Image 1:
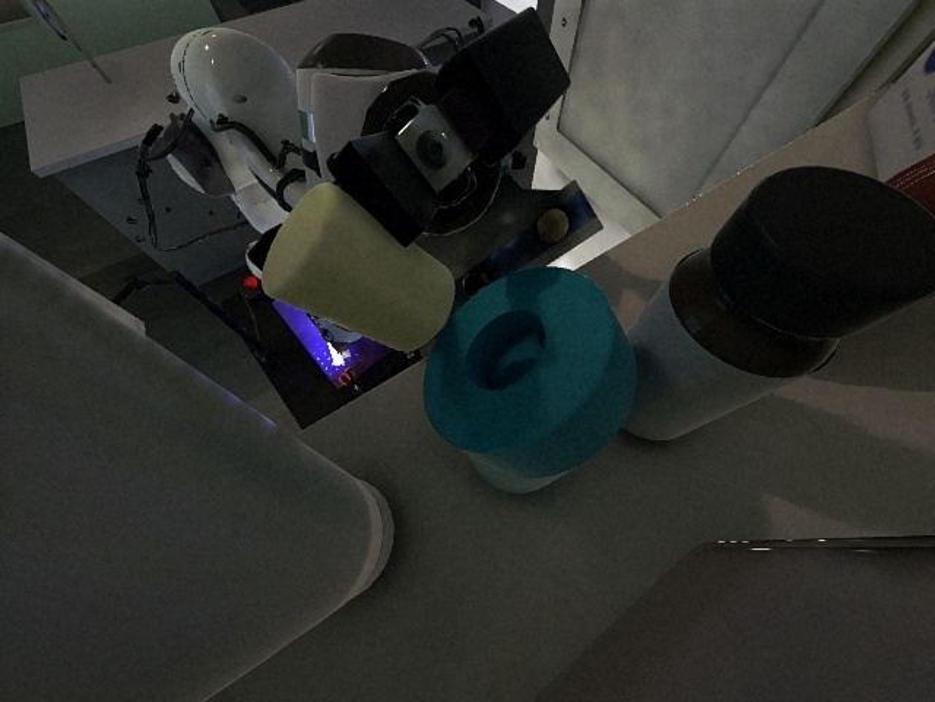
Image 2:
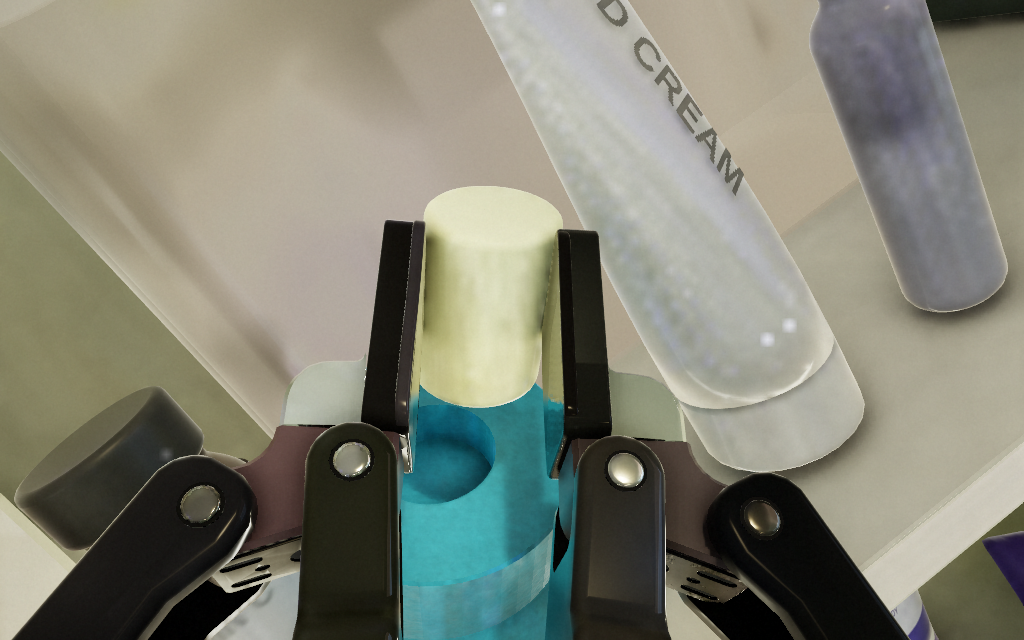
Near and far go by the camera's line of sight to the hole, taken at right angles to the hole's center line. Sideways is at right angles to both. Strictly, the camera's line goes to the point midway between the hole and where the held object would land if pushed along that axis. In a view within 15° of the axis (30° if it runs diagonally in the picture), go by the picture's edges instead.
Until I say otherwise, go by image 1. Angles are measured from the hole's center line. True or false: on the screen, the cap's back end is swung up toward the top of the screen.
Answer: False
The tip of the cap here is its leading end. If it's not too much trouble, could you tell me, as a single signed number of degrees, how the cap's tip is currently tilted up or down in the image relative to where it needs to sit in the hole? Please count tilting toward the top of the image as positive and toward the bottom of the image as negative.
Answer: +8°
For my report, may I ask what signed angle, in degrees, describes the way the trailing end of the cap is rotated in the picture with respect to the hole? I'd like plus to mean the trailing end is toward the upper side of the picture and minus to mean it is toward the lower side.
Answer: -8°
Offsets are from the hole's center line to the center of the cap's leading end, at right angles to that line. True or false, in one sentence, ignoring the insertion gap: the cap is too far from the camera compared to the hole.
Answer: True, it is too far from the camera.
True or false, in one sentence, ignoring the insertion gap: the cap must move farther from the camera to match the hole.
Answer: False, it must not move farther from the camera.
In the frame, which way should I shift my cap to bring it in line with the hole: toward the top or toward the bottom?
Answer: top
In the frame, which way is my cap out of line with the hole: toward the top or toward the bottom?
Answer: bottom
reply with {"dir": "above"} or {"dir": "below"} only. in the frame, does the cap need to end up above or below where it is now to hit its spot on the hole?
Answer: {"dir": "above"}
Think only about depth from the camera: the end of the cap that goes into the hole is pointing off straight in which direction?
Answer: Away from the camera
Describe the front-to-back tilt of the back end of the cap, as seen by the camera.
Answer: Leaning toward the camera
